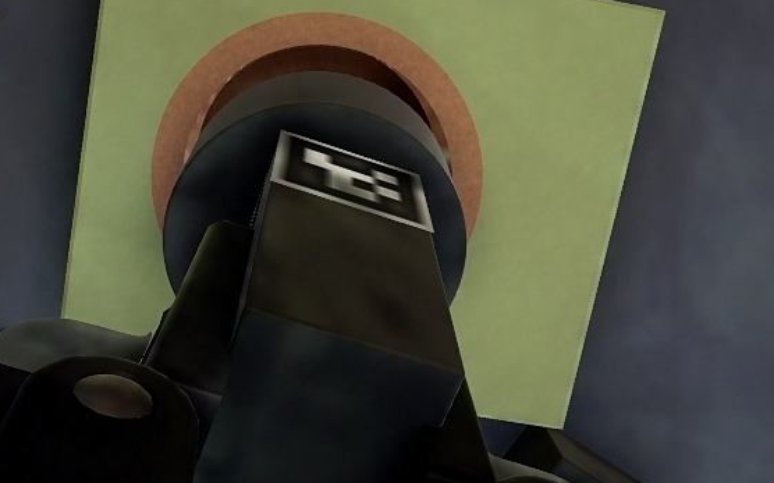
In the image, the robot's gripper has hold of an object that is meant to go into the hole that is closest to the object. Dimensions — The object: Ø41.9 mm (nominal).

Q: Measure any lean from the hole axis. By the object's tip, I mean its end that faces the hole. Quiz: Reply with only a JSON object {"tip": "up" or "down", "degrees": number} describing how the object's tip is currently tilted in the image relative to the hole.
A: {"tip": "up", "degrees": 10}
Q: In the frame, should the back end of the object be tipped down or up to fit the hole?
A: up
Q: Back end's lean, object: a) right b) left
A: b
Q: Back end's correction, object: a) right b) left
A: a
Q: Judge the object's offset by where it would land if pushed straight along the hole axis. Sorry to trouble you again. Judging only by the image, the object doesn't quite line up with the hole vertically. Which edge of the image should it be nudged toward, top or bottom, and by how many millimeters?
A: Top, 2 mm
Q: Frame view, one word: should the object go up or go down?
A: up
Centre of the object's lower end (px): (317, 202)
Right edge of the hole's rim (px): (452, 181)
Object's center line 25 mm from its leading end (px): (313, 272)
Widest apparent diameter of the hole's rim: 270 px
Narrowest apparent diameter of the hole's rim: 264 px
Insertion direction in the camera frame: [-0.04, -0.20, 0.98]
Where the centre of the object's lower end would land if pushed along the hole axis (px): (317, 193)
